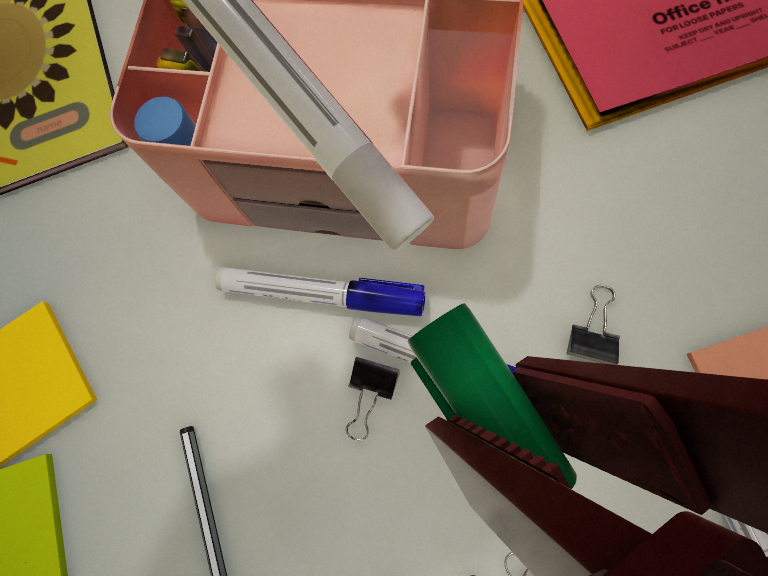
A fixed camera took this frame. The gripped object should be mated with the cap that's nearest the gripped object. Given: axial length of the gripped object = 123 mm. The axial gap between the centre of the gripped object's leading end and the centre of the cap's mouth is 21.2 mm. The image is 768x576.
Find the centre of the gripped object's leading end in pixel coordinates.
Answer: [414, 235]
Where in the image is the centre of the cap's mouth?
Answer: [436, 322]
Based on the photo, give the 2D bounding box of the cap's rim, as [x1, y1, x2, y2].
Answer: [409, 304, 462, 340]
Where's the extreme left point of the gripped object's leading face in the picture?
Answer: [393, 253]
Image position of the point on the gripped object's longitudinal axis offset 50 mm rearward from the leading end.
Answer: [287, 83]
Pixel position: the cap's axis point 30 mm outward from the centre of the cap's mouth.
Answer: [365, 218]
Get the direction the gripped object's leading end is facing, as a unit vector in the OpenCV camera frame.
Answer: [0.64, 0.77, -0.05]
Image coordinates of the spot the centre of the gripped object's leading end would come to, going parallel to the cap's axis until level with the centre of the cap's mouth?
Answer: [463, 306]
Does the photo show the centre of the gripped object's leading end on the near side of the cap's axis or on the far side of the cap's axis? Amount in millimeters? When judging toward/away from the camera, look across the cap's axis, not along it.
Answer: Hard to tell from this view: somewhere between 0.0 mm and 12.0 mm to the far side. I'd look again from closer, or from another side.
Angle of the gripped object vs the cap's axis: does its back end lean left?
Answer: yes
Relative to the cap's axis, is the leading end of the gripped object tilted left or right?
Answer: right
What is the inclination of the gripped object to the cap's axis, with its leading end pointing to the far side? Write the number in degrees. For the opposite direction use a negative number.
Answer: 7.9
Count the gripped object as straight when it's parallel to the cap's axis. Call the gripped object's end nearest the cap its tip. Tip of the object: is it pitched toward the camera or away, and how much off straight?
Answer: Away, 7.9°
